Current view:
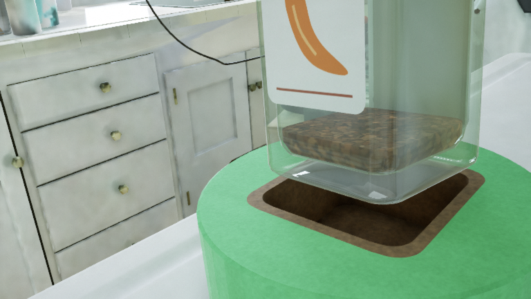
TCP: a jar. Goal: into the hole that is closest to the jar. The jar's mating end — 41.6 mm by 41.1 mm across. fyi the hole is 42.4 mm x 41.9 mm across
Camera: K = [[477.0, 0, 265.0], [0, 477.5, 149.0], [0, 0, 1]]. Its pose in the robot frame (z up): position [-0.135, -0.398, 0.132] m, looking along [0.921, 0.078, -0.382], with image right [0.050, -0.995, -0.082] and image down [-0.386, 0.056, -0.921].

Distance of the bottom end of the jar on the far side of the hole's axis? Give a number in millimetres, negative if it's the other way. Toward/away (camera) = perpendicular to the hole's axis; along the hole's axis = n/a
1.5

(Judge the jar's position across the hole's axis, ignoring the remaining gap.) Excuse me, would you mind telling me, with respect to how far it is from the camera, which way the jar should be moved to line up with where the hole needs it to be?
Nearer the camera

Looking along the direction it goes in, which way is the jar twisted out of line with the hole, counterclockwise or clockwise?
It's twisted 8° clockwise out of line.

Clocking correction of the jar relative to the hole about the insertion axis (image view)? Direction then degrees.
CCW 8 deg

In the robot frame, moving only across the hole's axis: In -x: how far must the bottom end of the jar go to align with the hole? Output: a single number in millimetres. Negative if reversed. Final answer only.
1.2

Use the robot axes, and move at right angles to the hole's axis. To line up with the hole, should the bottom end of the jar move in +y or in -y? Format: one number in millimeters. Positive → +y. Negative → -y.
1.6

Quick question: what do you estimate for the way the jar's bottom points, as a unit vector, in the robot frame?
[-0.12, 0.00, -0.99]

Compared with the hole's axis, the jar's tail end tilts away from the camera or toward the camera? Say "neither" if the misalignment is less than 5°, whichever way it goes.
away

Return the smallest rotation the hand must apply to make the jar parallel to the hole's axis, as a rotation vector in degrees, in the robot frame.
[0, -7, 0]

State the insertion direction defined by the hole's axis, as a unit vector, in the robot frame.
[0.00, 0.00, -1.00]
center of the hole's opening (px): (365, 187)
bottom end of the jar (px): (370, 169)
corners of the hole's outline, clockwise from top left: (253, 199), (342, 145), (475, 175), (401, 252)
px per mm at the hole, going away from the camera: 1.8
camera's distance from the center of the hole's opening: 12.9 cm
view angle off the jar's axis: 71°
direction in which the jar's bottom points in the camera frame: [0.07, 0.96, 0.27]
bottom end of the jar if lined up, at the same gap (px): (365, 171)
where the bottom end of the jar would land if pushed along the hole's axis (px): (370, 185)
